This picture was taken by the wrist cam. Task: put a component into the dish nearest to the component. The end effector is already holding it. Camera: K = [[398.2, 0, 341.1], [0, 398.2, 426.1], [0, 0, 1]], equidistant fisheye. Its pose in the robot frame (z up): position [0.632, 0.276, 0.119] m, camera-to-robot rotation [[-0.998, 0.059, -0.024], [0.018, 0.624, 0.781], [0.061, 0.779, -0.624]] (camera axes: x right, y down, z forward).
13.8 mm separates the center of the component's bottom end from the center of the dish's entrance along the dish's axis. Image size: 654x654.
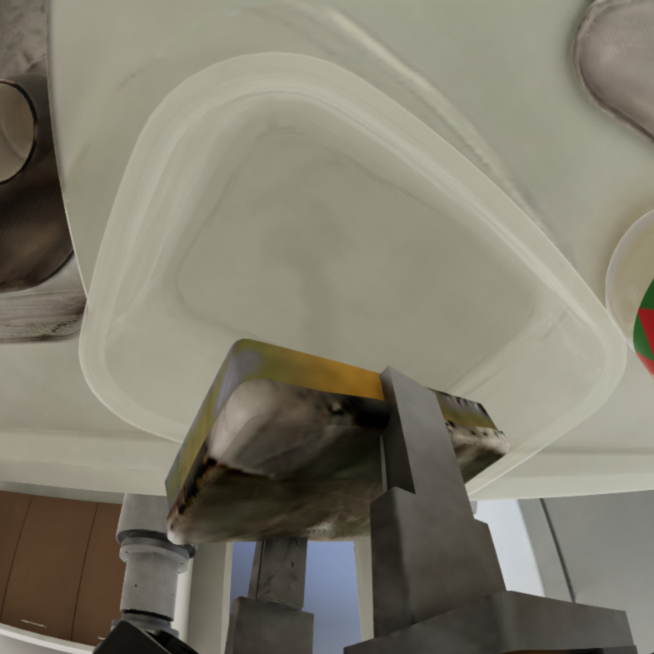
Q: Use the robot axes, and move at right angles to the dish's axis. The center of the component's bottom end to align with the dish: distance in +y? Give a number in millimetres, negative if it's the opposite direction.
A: -11

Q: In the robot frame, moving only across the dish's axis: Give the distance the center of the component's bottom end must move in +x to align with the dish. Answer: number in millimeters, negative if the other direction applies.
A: -17

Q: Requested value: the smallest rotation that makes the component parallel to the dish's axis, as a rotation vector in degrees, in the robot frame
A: [6, 13, 0]

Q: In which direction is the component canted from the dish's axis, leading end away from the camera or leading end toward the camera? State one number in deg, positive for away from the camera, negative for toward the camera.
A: -7

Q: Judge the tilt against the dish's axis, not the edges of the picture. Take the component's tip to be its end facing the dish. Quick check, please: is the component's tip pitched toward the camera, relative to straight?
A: Yes

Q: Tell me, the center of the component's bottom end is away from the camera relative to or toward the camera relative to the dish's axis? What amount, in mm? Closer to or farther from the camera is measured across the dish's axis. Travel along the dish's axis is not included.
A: away, 10 mm

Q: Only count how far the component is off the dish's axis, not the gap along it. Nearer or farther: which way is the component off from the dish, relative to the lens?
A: Farther

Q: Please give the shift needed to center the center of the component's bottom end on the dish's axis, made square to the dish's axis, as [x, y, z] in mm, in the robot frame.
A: [-16.6, -11.1, 0.0]

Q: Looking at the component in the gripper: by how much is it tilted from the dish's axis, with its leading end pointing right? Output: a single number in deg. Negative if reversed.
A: -13

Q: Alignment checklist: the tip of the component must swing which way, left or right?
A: right
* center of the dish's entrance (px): (380, 380)
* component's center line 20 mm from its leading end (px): (350, 496)
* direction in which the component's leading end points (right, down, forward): [-0.29, -0.80, 0.52]
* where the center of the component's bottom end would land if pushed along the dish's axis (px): (329, 406)
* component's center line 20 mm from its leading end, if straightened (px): (334, 496)
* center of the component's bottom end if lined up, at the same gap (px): (386, 413)
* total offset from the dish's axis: 20 mm
